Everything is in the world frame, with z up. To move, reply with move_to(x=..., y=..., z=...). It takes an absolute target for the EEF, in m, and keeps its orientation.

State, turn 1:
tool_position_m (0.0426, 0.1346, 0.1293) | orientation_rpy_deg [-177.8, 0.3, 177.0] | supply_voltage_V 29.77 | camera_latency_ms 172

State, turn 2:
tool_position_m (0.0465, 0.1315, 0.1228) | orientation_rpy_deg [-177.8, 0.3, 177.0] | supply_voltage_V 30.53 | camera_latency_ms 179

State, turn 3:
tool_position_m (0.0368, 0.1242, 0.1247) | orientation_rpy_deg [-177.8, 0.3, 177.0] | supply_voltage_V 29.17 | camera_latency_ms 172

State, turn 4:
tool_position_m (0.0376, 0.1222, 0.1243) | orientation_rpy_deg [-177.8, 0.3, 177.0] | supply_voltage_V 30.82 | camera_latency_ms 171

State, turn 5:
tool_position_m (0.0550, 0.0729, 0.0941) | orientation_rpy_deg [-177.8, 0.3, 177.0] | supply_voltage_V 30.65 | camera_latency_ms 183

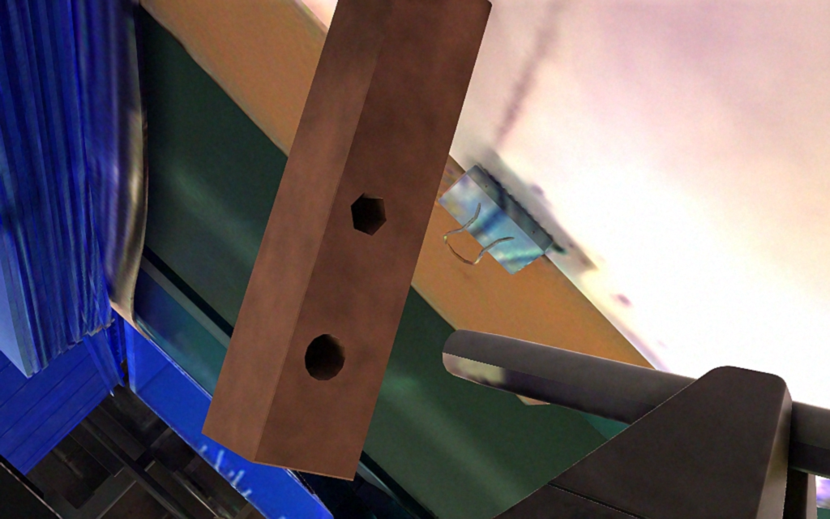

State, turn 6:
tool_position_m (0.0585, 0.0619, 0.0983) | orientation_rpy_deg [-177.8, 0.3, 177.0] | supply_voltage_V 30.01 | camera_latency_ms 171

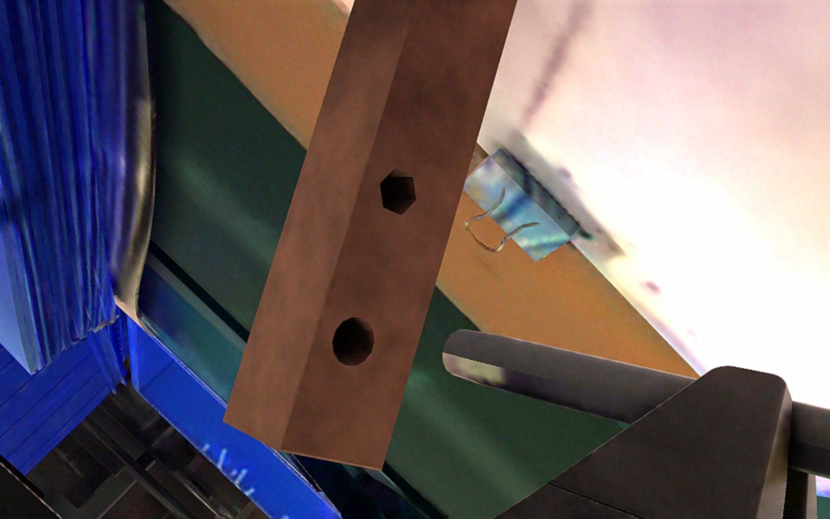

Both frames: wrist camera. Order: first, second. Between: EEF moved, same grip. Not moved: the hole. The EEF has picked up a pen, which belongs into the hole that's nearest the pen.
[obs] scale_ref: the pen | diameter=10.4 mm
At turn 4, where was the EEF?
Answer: (0.0376, 0.1222, 0.1243)
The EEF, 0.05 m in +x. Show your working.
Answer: Now at (0.0585, 0.0619, 0.0983)
Move by (0.0500, 0.0000, 0.0000)
x: 0.0585 + 0.0500 = 0.1085
y: 0.0619 + 0.0000 = 0.0619
z: 0.0983 + 0.0000 = 0.0983
So: move_to(x=0.1085, y=0.0619, z=0.0983)
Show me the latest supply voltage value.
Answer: 30.01 V
